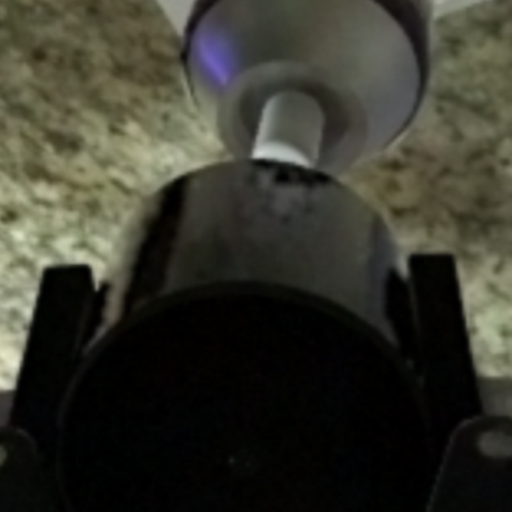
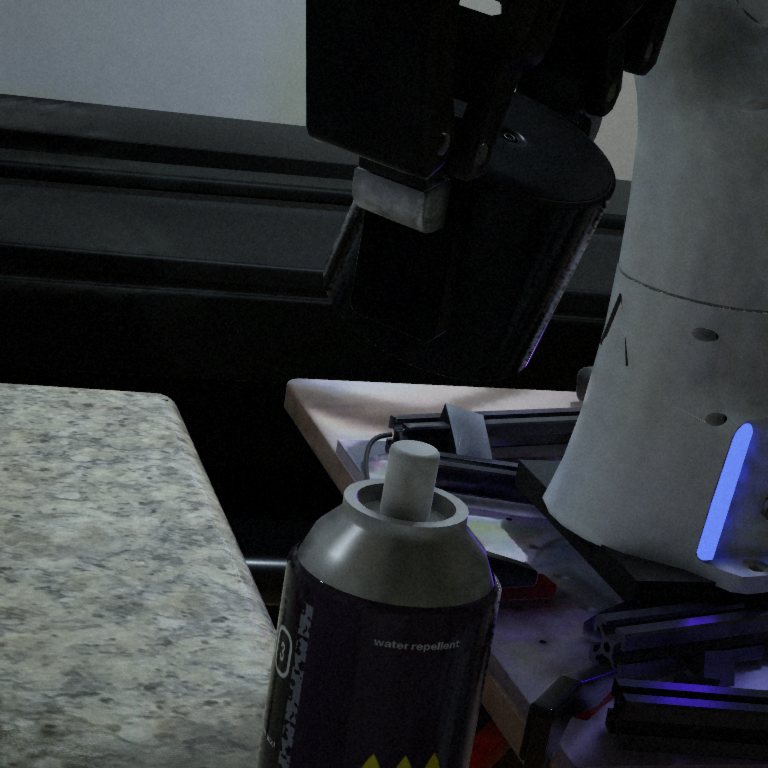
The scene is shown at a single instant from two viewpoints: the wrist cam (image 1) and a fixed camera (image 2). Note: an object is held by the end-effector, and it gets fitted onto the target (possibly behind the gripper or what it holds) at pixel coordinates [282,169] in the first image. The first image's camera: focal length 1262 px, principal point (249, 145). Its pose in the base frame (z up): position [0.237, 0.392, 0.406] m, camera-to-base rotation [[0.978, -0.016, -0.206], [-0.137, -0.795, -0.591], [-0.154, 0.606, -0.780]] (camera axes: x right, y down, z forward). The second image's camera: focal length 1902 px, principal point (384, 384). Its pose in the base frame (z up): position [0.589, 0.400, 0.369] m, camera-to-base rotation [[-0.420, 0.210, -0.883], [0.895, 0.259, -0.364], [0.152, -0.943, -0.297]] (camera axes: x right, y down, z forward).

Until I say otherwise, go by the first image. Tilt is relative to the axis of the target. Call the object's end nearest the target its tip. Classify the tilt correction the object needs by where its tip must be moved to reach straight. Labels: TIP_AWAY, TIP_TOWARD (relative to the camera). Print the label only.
TIP_TOWARD
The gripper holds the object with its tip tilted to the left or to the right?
The tip is tilted to the left.
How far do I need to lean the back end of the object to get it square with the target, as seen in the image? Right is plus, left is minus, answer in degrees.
-3°
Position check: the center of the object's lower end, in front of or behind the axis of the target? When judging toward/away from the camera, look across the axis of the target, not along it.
behind
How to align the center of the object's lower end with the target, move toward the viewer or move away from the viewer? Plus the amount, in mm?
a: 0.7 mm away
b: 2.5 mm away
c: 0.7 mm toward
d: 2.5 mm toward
d
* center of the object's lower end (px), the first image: (256, 305)
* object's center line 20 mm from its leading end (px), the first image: (251, 362)
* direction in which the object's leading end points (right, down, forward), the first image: [0.04, -0.32, 0.95]
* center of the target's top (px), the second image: (415, 447)
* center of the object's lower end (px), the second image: (428, 309)
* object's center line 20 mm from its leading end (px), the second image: (461, 239)
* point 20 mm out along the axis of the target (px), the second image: (429, 366)
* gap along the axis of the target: 33.2 mm
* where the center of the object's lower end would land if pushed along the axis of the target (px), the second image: (406, 444)
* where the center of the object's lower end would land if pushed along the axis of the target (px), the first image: (282, 180)
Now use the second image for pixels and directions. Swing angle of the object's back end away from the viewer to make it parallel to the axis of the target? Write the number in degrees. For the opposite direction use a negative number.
+15
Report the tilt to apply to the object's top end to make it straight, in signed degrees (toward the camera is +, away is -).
-15°
